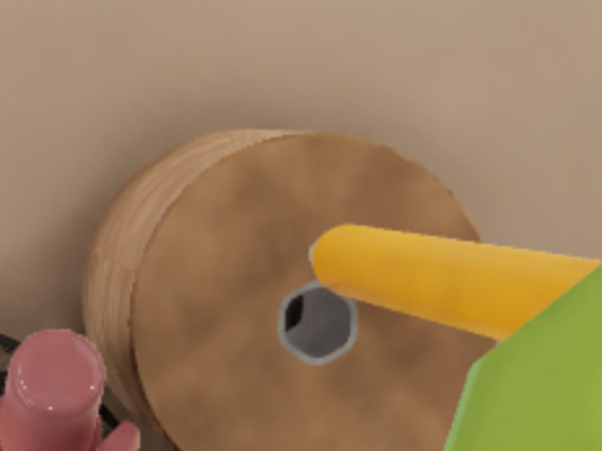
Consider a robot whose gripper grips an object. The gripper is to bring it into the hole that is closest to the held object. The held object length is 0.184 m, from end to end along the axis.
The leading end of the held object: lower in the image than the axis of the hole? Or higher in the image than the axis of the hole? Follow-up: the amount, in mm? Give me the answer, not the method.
higher, 8.3 mm
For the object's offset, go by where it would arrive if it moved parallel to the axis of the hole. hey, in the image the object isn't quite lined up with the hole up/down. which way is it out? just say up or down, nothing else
up
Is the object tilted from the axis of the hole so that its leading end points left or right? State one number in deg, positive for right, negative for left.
1
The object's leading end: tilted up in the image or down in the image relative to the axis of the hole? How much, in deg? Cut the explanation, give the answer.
down, 1°
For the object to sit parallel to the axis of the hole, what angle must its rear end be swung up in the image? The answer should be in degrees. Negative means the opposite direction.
-1
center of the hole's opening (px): (318, 322)
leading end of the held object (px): (310, 252)
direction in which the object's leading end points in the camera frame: [-0.20, -0.04, 0.98]
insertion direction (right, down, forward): [-0.21, -0.05, 0.98]
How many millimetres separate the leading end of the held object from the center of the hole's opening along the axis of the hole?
Hard to tell when looking along the axis: roughly 0 to 16 mm. A look from the side would settle it.
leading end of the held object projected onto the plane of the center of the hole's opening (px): (303, 250)
